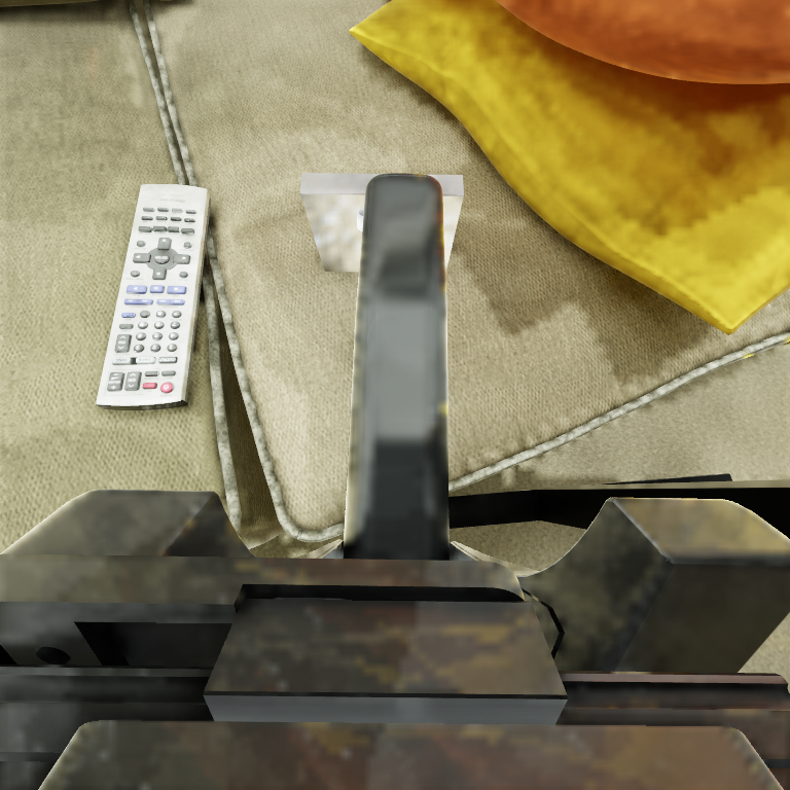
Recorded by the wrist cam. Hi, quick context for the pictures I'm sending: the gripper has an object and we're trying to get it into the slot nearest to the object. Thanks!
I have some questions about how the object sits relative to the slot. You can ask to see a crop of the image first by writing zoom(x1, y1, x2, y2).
zoom(210, 10, 640, 440)
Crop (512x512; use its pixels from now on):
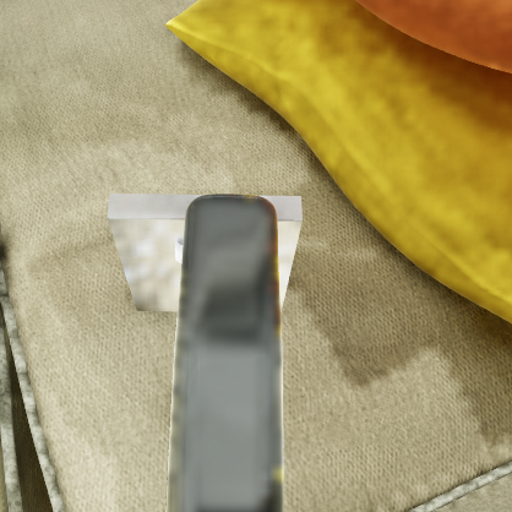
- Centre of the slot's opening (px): (215,251)
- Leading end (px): (231,207)
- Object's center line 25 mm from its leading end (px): (230,256)
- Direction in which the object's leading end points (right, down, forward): [0.02, -0.99, 0.15]
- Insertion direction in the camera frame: [0.02, -0.96, 0.29]
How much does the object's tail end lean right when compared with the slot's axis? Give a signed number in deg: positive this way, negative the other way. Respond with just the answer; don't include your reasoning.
0
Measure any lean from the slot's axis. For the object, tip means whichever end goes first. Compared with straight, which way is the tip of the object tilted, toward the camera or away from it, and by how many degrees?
Toward the camera, 8°
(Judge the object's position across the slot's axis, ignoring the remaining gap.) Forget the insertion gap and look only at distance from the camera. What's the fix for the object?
Move it away from the camera.
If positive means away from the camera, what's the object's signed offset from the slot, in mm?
-28 mm
